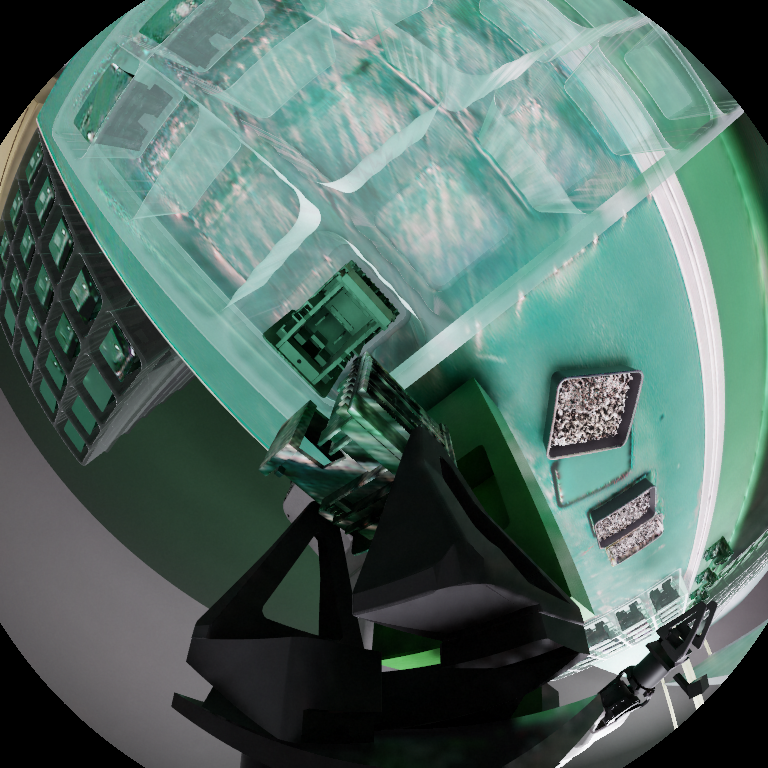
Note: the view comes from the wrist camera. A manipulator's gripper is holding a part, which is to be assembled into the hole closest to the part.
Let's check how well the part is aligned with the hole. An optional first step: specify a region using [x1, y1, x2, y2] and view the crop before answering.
[260, 360, 590, 690]
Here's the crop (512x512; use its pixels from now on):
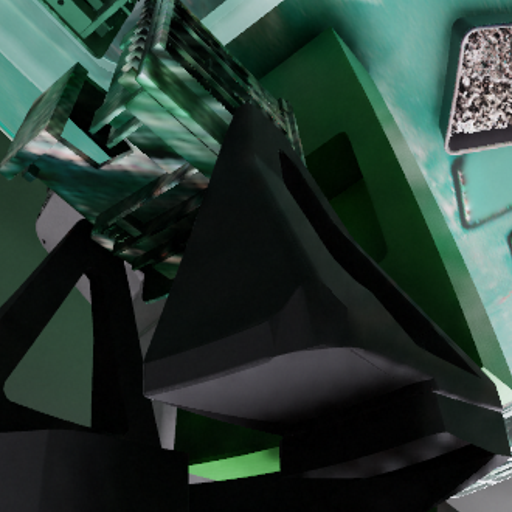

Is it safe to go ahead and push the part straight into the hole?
Not yet. Tilt the part's rear end 2° away from the camera, pivoting on its leading end. Move the part 5.1 mm up in the image. Then push it straight in.
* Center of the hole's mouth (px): [283, 233]
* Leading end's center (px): [222, 204]
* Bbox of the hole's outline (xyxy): [207, 128, 390, 343]
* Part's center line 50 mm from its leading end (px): [96, 98]
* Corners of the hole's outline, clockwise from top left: [211, 214], [345, 128], [390, 255], [207, 343]
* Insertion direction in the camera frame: [0.68, 0.68, 0.27]
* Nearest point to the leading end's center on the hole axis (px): [234, 192]
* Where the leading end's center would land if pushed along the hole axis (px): [272, 244]
